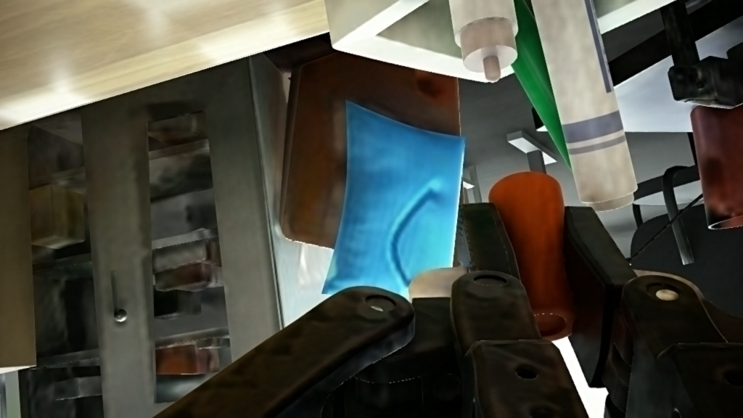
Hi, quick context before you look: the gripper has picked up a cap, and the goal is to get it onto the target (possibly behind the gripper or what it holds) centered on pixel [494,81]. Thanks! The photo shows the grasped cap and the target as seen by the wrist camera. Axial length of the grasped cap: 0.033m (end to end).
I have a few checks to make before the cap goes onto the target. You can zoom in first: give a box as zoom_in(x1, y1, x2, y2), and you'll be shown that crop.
zoom_in(320, 0, 690, 370)
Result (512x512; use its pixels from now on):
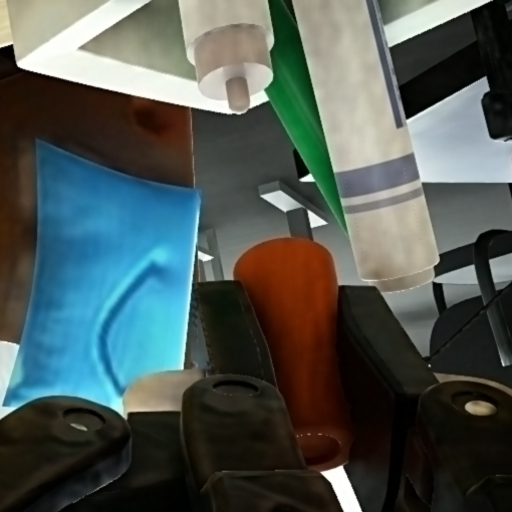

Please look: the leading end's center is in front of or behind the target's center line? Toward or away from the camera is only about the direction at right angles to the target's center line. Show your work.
Leading end at [283, 269], target at [241, 112]
Gap along the axis ≈ 25.3 mm
Pushed straight on, it lands at [253, 119]
Its miss has a component of 9.9 px away from the viewer
Scale that way ≈ 2.0 px/mm
Offset = 9.9 / 2.0 = 5.0 mm
=> behind

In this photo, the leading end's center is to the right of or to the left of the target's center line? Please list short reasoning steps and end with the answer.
Leading end at [283, 269], target at [241, 112]
Gap along the axis ≈ 25.3 mm
Pushed straight on, it lands at [253, 119]
Its miss has a component of 10.6 px to the right
Scale that way ≈ 6.31 px/mm
Offset = 10.6 / 6.31 = 1.7 mm
=> right

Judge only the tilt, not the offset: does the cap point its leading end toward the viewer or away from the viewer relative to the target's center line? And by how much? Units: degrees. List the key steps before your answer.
If it were straight, the cap would be seen about 79° from end-on
It's seen about 51° from end-on
Its rear end leans 79 - 51 = 28° toward the viewer, so its leading end points away from the viewer
=> 28° away
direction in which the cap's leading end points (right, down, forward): [0.01, -0.78, 0.62]
